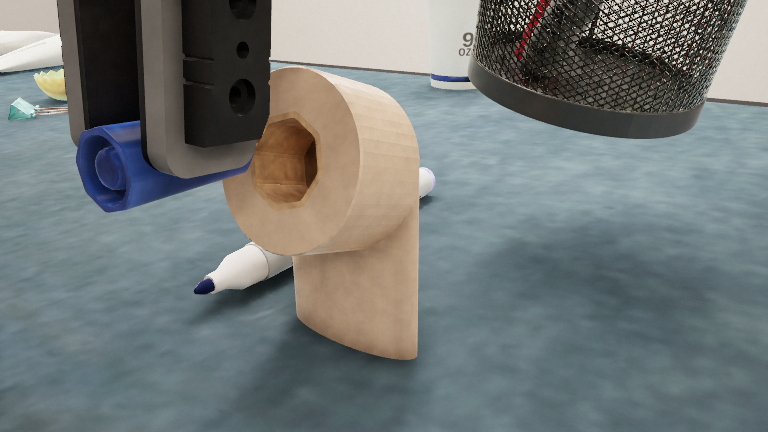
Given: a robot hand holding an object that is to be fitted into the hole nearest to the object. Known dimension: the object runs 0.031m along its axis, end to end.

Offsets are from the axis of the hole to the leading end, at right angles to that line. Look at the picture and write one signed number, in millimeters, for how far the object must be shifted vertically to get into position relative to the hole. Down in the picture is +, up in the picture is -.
+3.0 mm

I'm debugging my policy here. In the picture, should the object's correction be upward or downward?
Downward

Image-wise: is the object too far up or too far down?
Too far up

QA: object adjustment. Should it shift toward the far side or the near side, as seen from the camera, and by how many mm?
Near side, 2.9 mm

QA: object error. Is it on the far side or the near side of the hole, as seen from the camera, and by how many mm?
Far side, 2.9 mm

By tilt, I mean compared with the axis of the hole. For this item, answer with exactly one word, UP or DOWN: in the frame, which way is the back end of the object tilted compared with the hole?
DOWN

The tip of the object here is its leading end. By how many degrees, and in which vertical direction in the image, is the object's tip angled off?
15° up

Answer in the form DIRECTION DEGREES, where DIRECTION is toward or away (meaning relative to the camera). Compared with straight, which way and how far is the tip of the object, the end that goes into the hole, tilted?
away 2

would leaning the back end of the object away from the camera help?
yes

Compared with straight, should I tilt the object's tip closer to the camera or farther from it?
Closer to the camera.
